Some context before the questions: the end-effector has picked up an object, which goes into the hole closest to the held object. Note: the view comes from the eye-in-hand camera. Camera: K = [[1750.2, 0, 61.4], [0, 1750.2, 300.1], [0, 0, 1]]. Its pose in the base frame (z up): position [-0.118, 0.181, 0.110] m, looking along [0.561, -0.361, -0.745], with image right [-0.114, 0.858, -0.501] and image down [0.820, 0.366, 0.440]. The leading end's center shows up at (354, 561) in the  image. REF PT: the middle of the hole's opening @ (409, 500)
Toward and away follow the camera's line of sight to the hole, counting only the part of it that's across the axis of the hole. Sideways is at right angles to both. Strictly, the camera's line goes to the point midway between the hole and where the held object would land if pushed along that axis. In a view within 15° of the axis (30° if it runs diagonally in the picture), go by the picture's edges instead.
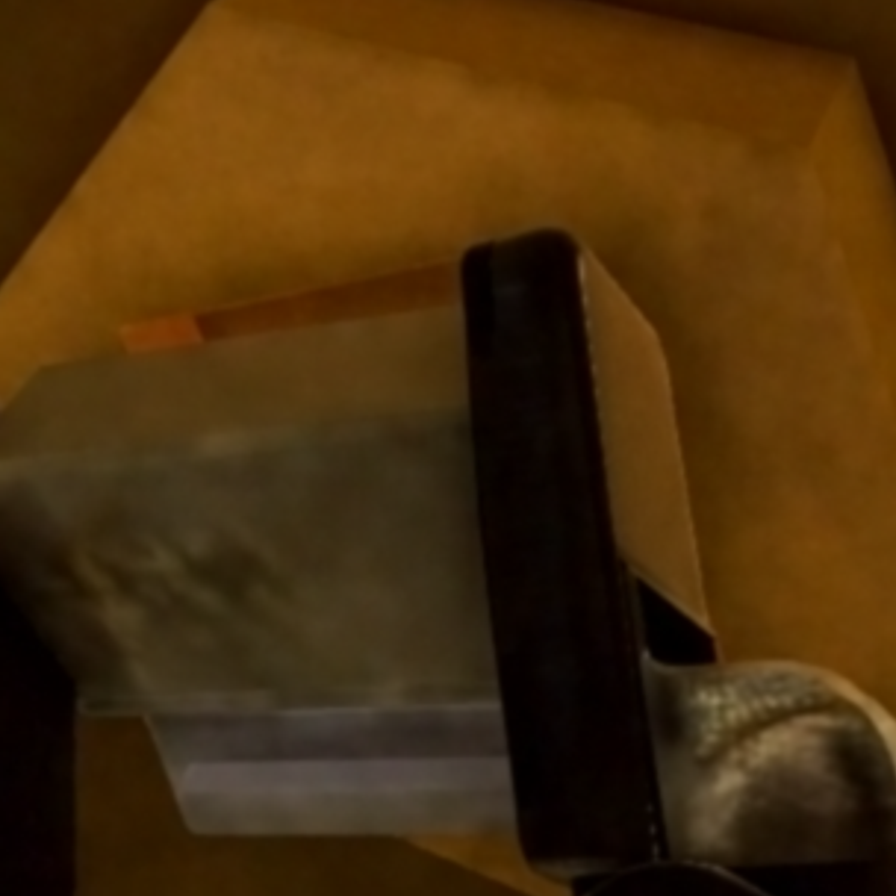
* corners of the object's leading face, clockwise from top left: (35, 362), (564, 283), (692, 772), (190, 779)
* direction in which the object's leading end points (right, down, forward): [0.39, -0.43, 0.82]
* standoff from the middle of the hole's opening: 16.8 mm
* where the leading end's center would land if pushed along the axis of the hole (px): (428, 454)
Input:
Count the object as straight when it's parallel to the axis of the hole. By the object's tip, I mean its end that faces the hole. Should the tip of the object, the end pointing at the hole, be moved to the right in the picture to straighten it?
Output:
Yes
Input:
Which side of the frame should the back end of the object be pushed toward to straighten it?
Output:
Left
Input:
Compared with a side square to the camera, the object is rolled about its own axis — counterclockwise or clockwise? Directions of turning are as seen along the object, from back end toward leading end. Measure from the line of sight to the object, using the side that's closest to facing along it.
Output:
counterclockwise
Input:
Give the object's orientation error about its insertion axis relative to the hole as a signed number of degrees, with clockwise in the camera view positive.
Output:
6°
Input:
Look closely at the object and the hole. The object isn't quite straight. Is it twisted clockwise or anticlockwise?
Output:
clockwise
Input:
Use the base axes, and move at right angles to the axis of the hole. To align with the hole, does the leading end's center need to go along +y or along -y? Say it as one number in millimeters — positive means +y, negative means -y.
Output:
-0.4
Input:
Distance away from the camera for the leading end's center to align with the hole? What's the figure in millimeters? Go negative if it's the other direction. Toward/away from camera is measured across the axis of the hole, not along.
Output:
5.4
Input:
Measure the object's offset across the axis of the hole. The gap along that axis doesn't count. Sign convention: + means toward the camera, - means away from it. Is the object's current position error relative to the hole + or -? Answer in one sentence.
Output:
The error is +.
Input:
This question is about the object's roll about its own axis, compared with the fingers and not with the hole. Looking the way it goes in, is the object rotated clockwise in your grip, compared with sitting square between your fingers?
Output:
Yes
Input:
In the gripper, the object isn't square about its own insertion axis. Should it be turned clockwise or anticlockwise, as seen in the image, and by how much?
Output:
anticlockwise, 6°
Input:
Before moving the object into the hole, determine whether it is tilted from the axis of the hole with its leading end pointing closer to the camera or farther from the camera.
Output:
farther
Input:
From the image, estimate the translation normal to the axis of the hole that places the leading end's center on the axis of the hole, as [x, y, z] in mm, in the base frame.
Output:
[5.4, -0.4, 0.0]
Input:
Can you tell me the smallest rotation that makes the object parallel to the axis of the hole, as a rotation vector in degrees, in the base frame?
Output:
[7, 4, 0]
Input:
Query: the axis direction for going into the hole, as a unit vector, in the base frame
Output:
[0.00, 0.00, -1.00]
